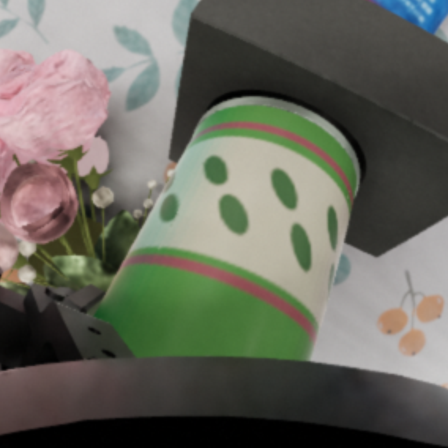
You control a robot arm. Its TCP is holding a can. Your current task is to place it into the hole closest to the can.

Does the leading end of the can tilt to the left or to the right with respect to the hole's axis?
Left
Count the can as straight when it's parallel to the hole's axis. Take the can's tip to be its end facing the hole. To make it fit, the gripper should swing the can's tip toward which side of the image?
Right
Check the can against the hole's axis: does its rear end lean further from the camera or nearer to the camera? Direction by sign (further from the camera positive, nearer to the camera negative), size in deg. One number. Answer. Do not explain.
-9
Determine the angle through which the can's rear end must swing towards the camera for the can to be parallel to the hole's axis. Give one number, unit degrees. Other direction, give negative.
-9
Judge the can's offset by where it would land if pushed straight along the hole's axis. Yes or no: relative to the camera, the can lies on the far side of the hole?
No
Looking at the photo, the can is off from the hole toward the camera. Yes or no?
Yes
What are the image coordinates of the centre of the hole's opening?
[282, 150]
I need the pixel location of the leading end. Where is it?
[274, 163]
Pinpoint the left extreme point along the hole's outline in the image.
[204, 117]
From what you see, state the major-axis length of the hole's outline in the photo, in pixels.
172 px
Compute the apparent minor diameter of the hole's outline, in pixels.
92 px
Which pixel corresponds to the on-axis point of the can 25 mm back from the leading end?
[255, 214]
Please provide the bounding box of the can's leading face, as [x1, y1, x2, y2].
[195, 96, 359, 216]
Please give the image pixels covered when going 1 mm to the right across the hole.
2.5
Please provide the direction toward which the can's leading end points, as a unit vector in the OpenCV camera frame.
[0.36, -0.70, 0.61]
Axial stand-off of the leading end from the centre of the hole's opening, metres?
0.0103 m
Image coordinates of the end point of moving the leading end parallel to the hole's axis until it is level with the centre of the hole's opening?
[283, 142]
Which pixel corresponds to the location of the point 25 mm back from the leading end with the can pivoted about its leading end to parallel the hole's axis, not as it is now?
[250, 218]
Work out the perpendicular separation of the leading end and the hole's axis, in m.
0.0057 m
